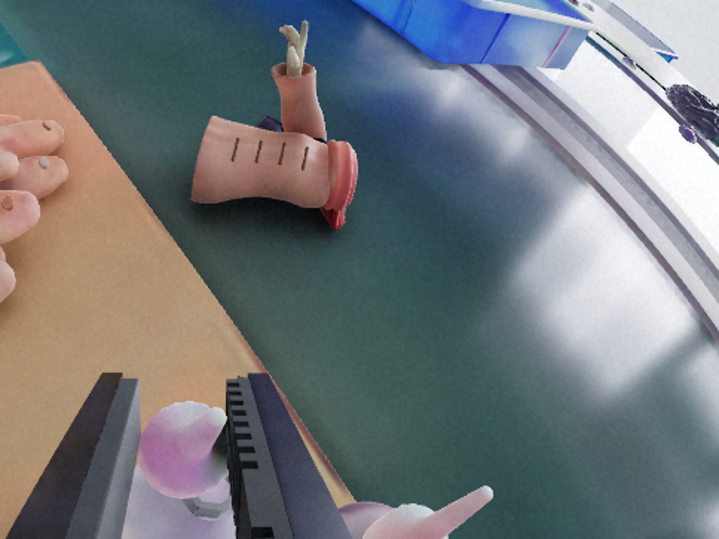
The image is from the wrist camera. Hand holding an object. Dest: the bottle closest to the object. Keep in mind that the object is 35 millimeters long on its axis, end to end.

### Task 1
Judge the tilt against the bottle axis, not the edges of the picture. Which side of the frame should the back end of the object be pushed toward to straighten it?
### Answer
Left

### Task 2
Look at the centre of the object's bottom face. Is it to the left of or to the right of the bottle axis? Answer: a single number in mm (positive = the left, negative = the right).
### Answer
7.6

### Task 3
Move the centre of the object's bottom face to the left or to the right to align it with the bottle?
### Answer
right

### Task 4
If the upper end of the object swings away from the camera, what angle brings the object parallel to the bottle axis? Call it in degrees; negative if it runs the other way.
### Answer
13

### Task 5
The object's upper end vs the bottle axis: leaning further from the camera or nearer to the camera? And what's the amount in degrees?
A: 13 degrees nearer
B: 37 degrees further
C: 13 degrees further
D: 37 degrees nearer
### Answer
A

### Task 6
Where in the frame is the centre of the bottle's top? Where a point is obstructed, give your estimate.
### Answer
(213, 480)

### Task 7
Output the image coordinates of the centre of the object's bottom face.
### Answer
(181, 454)

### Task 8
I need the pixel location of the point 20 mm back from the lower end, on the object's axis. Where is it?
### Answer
(196, 436)

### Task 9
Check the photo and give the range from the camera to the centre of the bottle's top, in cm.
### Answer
11.3 cm

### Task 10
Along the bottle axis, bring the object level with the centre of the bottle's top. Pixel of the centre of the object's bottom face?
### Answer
(176, 470)
